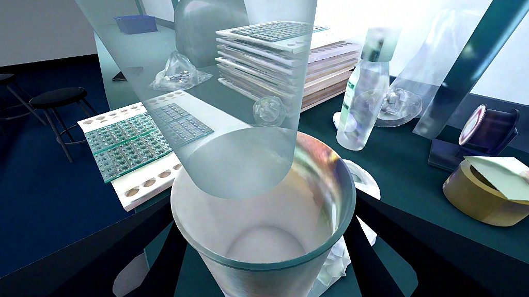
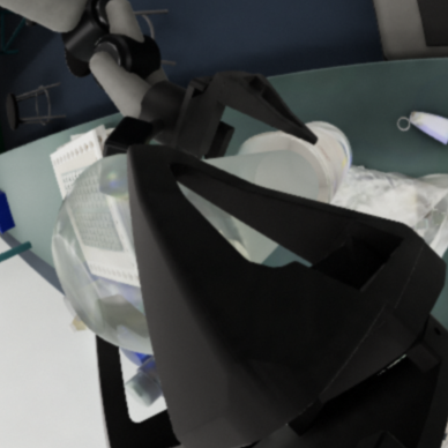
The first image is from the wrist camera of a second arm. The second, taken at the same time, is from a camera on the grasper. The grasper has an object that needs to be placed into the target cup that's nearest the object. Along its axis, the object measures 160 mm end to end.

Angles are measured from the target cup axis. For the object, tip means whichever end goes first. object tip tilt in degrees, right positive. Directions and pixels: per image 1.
3
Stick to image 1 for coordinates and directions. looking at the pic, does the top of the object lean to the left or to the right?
left
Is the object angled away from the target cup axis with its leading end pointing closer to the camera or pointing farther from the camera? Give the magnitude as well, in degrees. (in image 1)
4° farther
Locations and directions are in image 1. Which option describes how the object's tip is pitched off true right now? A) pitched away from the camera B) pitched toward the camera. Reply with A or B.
A
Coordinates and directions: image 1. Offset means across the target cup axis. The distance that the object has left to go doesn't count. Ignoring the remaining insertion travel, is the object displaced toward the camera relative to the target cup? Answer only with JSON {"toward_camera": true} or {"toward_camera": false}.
{"toward_camera": false}
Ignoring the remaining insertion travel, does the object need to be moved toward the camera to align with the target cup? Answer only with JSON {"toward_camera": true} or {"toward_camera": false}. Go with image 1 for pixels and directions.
{"toward_camera": true}
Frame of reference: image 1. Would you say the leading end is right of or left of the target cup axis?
left
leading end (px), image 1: [241, 154]
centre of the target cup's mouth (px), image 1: [263, 173]
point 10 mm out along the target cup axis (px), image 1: [262, 158]
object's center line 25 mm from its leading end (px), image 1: [232, 112]
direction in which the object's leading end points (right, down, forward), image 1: [0.06, 0.73, 0.68]
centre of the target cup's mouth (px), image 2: [275, 188]
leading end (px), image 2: [285, 185]
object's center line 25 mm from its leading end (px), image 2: [269, 193]
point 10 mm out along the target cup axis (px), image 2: [270, 192]
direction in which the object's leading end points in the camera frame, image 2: [0.59, -0.21, 0.78]
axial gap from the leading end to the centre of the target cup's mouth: 7.3 mm
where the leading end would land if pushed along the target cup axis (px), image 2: [289, 182]
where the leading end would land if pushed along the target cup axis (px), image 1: [242, 164]
